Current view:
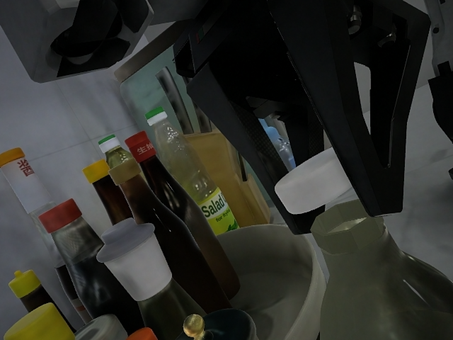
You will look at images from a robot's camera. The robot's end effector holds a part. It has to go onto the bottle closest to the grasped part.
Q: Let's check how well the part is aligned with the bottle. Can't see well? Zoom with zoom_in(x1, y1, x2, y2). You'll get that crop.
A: zoom_in(270, 120, 430, 280)
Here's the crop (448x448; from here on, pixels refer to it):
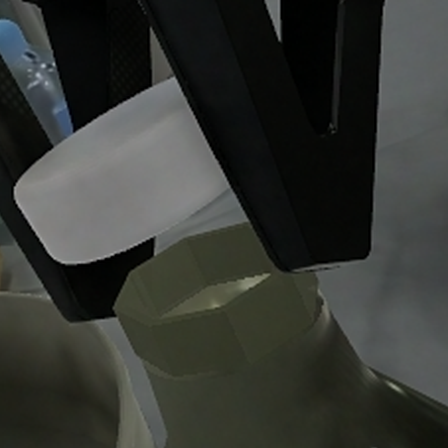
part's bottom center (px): (157, 201)
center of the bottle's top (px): (202, 270)
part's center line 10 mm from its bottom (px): (116, 137)
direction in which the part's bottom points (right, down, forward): [0.55, 0.84, 0.04]
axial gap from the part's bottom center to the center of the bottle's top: 12 mm
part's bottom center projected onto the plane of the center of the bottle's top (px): (195, 281)
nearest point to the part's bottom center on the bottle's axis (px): (165, 191)
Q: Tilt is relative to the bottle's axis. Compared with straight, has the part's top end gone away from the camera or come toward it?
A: Away
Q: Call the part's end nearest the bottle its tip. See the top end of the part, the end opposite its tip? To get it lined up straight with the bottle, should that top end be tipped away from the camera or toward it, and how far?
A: Toward the camera, 5.6 degrees.
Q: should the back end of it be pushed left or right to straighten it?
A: right
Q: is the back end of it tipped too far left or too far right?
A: left
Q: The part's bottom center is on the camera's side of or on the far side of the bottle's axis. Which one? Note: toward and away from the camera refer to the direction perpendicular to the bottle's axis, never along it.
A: camera's side
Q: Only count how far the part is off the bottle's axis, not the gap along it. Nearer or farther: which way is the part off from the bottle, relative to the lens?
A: Nearer
